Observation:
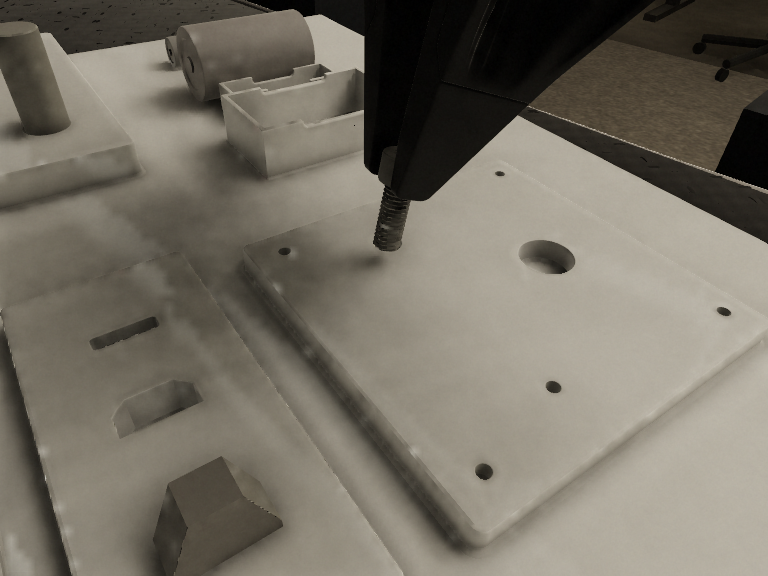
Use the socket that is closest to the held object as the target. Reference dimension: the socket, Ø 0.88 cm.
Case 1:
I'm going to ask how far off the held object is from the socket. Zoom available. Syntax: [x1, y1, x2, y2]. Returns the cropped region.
[320, 180, 470, 330]
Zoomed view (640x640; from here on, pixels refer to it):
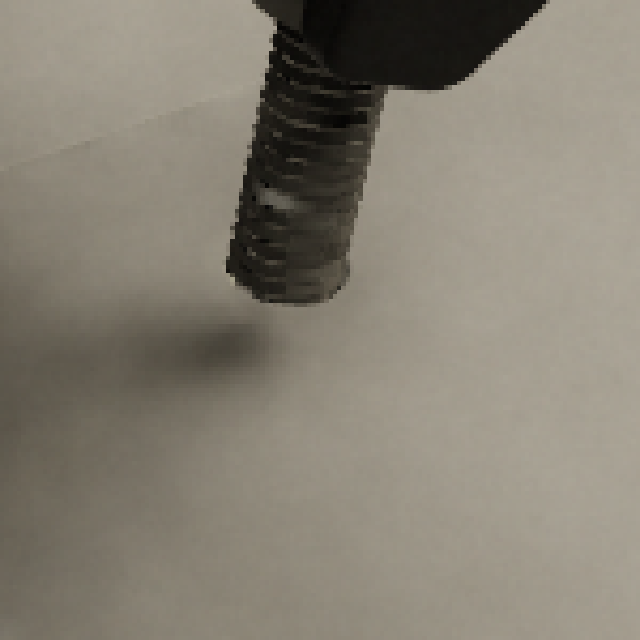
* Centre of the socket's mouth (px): [287, 266]
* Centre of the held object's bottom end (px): [282, 277]
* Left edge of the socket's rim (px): [227, 264]
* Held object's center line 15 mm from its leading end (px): [325, 82]
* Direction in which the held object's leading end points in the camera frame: [-0.19, 0.82, 0.53]
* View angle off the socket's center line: 54°
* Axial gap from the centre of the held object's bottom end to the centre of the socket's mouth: 5.5 mm
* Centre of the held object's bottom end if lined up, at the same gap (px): [290, 205]
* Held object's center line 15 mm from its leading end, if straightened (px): [289, 93]
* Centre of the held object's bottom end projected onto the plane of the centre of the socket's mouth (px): [279, 339]

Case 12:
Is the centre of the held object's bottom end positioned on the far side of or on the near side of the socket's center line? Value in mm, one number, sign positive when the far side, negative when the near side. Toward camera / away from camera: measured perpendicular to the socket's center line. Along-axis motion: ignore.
-8.8

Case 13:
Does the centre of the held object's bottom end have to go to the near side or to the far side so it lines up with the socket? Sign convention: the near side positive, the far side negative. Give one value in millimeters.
-8.8

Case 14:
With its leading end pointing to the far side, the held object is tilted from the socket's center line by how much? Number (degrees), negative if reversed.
-8

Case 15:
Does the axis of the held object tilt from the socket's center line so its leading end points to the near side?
Yes

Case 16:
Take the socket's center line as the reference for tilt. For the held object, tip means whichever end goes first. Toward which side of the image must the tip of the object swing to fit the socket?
Right
